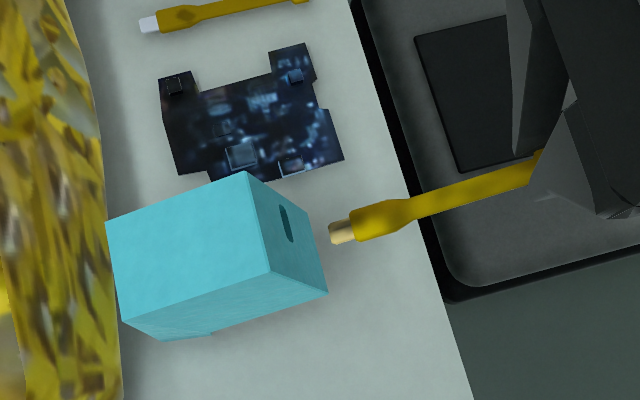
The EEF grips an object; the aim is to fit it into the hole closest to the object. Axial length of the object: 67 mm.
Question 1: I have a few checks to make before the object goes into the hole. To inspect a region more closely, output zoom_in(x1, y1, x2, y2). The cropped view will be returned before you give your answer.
zoom_in(230, 140, 450, 360)
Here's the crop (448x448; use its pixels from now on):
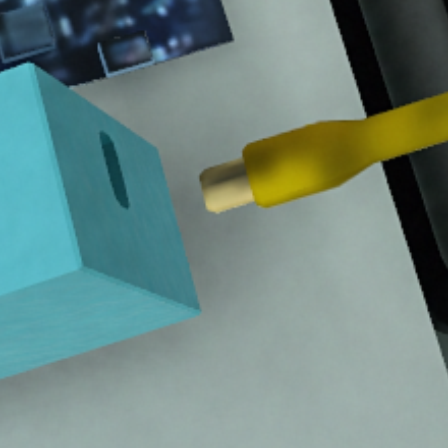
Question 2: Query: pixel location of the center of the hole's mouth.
(114, 169)
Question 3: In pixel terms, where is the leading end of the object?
(204, 193)
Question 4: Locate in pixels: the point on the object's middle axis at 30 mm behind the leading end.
(409, 128)
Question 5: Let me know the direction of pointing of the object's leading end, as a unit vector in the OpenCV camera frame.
[-0.93, 0.30, 0.22]
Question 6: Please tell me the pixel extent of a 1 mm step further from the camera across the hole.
1.8
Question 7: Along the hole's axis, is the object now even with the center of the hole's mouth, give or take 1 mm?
no
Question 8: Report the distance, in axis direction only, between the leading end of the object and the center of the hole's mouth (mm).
12 mm
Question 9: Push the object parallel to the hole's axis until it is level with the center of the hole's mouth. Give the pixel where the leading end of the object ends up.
(123, 220)
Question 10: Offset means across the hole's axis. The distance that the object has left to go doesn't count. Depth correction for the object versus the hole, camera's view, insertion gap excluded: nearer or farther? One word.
farther
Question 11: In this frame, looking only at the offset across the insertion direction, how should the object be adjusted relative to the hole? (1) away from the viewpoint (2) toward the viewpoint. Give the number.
1
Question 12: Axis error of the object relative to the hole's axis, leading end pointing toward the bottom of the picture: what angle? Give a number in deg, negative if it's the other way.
-1.2
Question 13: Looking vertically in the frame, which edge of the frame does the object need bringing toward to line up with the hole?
The top edge
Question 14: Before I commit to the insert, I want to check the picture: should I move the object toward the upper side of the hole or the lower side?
Move it toward the upper side in the picture.
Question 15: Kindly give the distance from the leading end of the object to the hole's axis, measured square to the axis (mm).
8 mm
